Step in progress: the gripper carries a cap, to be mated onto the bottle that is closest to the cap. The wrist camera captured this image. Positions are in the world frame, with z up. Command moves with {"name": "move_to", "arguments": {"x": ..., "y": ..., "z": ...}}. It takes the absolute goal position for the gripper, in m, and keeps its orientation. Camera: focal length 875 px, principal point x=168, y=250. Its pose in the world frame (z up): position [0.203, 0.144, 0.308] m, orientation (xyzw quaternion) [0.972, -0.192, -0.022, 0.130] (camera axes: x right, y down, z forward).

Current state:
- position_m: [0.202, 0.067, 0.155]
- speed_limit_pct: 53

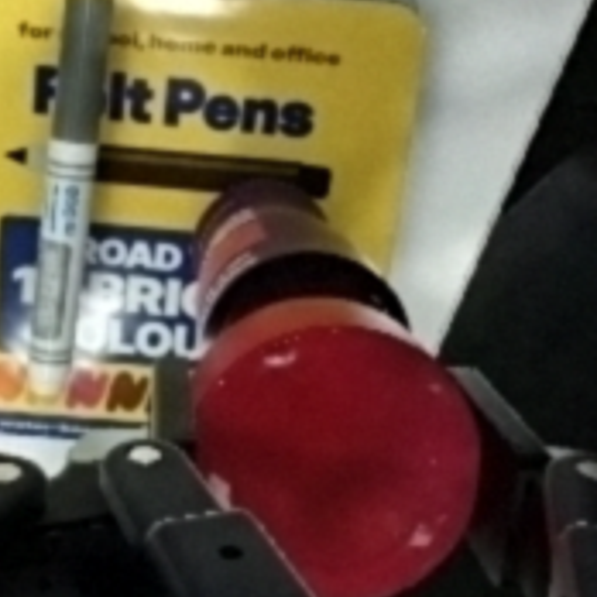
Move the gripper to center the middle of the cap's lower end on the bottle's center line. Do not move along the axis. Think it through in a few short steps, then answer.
Now at [0.202, 0.067, 0.155]
Move by [0.004, -0.005, 0.000]
x: 0.202 + 0.004 = 0.206
y: 0.067 - 0.005 = 0.062
z: 0.155 + 0.000 = 0.155
Answer: {"name": "move_to", "arguments": {"x": 0.206, "y": 0.062, "z": 0.155}}
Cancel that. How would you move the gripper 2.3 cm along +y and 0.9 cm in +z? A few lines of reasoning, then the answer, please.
Now at [0.202, 0.067, 0.155]
Move by [0.000, 0.023, 0.009]
x: 0.202 + 0.000 = 0.202
y: 0.067 + 0.023 = 0.090
z: 0.155 + 0.009 = 0.164
Answer: {"name": "move_to", "arguments": {"x": 0.202, "y": 0.090, "z": 0.164}}
